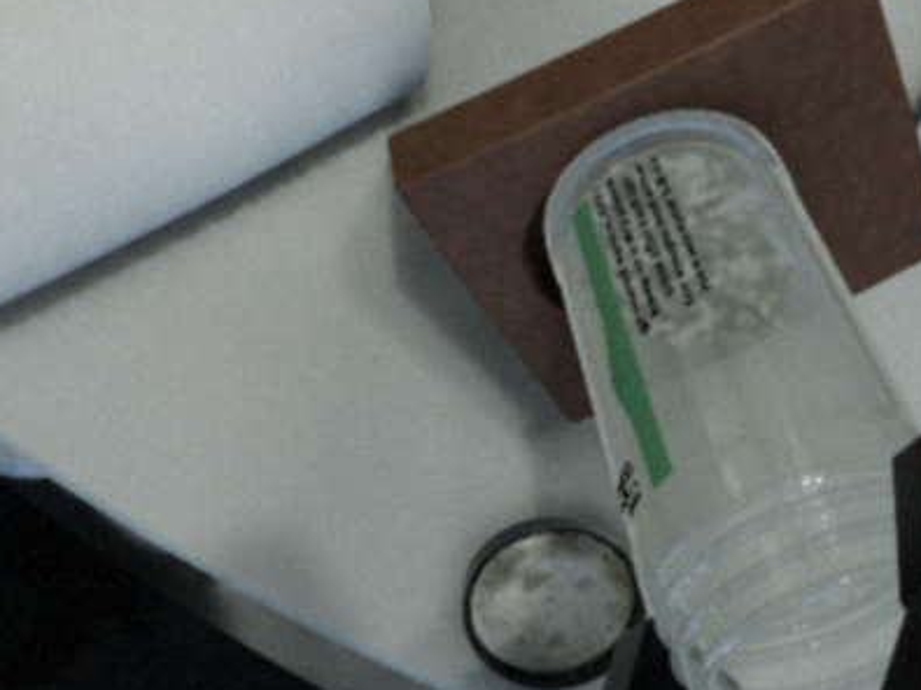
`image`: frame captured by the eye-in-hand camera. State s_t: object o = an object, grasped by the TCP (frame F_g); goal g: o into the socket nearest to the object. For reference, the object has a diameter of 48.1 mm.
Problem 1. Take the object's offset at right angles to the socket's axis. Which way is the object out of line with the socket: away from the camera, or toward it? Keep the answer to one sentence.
It is out of line toward the camera.

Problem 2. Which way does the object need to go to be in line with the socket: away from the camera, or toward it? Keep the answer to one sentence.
It needs to go away from the camera.
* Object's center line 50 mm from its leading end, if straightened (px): (747, 400)
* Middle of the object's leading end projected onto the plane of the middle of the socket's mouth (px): (661, 199)
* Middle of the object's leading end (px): (664, 205)

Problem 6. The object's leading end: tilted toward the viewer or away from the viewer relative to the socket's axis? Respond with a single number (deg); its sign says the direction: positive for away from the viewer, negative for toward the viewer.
2

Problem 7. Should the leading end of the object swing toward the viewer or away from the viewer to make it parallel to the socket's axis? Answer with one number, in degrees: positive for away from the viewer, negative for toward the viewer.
-2
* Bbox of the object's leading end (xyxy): [543, 105, 780, 293]
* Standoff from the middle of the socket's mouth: 0.002 m
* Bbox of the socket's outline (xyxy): [522, 138, 761, 319]
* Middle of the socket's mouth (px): (644, 235)
